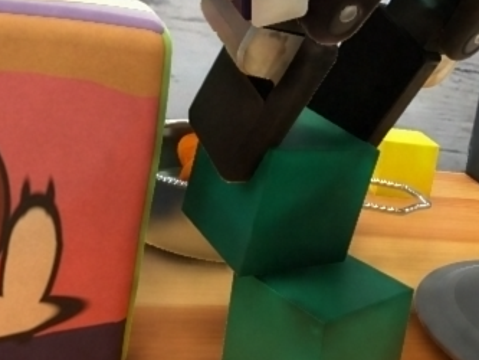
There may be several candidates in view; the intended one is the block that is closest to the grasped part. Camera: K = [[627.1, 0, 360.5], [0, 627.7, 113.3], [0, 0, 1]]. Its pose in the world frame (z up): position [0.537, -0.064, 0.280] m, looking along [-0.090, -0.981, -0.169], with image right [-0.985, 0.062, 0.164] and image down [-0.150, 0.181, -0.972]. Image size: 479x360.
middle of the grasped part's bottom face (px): (262, 236)
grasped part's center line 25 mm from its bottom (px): (289, 140)
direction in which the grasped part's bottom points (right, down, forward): [-0.29, 0.92, 0.25]
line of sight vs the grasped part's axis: 62°
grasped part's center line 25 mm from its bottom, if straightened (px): (277, 135)
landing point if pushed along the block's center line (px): (260, 248)

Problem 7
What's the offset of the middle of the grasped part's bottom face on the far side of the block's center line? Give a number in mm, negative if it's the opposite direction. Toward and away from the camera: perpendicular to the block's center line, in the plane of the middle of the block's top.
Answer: +10.3

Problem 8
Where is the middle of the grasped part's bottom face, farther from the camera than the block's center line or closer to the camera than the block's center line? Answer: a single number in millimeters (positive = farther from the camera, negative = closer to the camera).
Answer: +10.3

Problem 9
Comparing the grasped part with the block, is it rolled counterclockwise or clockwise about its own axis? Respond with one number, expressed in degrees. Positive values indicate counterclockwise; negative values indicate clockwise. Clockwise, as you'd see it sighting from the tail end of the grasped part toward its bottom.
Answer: -7

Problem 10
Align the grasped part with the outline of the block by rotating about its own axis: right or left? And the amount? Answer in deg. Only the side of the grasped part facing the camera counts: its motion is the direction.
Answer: right, 7°

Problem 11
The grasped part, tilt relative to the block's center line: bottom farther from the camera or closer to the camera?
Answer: farther

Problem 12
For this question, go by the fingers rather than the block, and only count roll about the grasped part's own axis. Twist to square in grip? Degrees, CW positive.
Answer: -6°

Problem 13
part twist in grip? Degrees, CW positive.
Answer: +6°

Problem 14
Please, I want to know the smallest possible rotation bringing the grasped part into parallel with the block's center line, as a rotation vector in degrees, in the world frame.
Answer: [6, 7, 0]

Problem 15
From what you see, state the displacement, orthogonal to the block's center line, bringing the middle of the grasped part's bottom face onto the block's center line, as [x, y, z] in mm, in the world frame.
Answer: [-15.6, 10.6, 0.0]

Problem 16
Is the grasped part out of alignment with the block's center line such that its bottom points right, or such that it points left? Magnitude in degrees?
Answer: left, 7°

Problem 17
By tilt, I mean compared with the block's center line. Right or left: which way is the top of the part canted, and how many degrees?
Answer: Right, 7 degrees
